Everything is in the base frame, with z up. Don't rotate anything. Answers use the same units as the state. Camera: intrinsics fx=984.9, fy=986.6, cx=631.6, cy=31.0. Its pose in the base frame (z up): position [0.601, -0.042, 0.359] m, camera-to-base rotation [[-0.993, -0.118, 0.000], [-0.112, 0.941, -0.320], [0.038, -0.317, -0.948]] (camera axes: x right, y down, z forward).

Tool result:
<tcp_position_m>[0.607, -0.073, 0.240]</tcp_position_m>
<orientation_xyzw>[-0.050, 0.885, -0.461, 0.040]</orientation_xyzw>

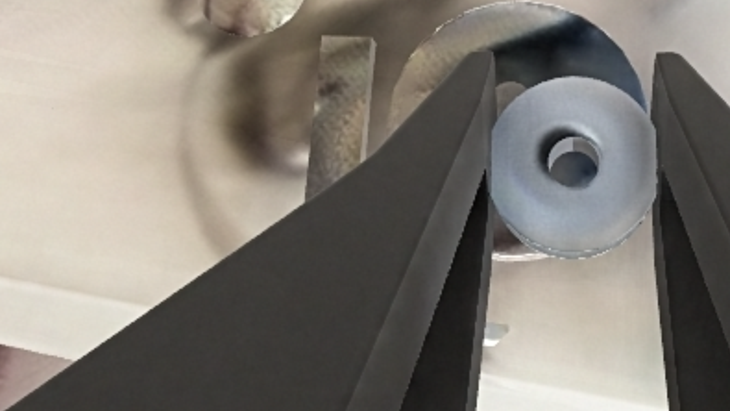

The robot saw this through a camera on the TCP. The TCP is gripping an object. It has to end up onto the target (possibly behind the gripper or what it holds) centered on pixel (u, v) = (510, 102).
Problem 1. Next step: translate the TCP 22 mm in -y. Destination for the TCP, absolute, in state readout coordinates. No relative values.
[0.607, -0.095, 0.240]
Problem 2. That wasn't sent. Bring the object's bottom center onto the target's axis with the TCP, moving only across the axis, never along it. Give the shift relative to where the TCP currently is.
[0.010, -0.009, 0.000]
